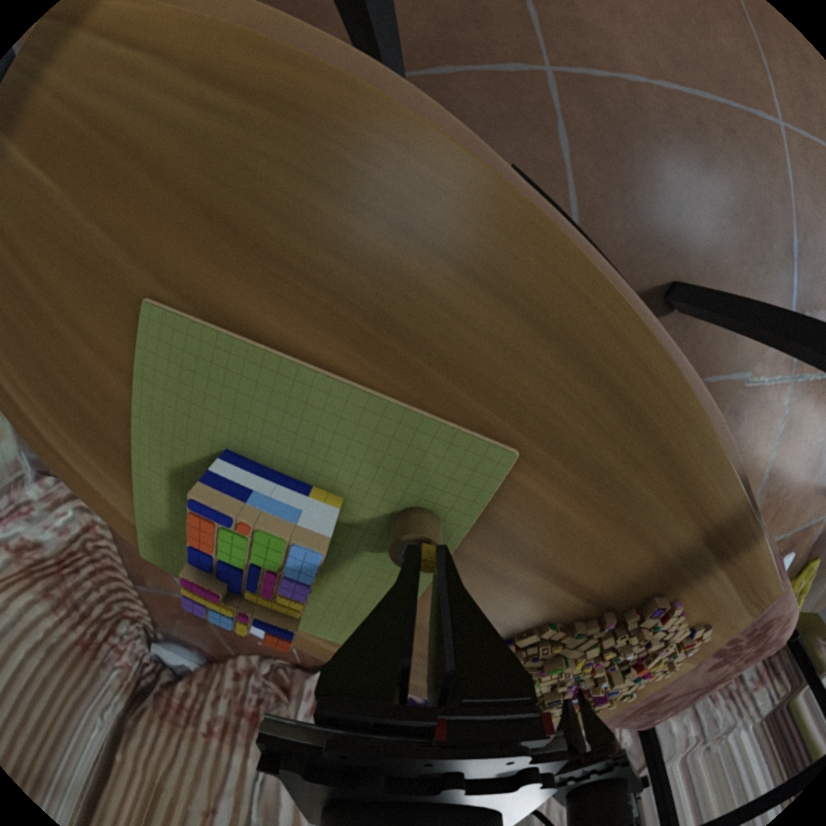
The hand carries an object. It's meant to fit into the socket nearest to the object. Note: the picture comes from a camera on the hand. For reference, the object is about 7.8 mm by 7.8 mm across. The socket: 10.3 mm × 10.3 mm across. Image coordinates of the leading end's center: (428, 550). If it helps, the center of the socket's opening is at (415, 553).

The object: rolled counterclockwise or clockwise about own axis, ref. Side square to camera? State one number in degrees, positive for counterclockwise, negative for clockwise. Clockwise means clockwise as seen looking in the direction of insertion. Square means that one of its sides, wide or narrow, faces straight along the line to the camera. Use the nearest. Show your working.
Across its leading end, its midline runs from (419, 548) to (436, 552)
Square to the camera, that would run from (419, 550) to (436, 550)
So it's rolled about 19° clockwise
So: -19

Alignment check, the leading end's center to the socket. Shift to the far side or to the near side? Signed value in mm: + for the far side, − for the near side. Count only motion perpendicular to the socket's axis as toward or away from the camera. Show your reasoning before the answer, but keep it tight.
Leading end at (428, 550), socket at (415, 553)
Gap along the axis ≈ 2.2 mm
Pushed straight in, it lands at (428, 547)
Its miss has a component of 6.9 px to the near side
Scale that way ≈ 1.5 px/mm
Offset = 6.9 / 1.5 = 4.6 mm
So: 4.6

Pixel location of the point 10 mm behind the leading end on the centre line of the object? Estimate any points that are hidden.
(427, 566)

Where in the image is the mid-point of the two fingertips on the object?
(427, 568)

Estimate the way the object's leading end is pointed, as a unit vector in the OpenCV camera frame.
[0.05, -0.41, 0.91]
